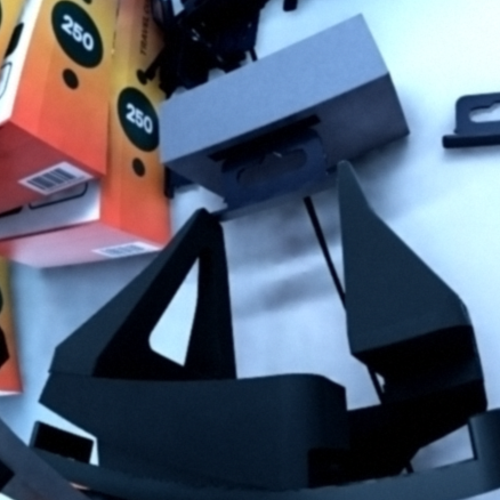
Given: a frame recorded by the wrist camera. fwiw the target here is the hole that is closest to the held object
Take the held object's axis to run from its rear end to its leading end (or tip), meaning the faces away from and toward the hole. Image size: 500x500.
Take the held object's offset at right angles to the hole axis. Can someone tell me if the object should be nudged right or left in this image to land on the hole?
It should be nudged left.

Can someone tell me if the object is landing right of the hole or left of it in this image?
It's landing right of it.

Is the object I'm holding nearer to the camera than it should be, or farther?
It's farther than it should be.

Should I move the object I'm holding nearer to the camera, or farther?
I should move it nearer.
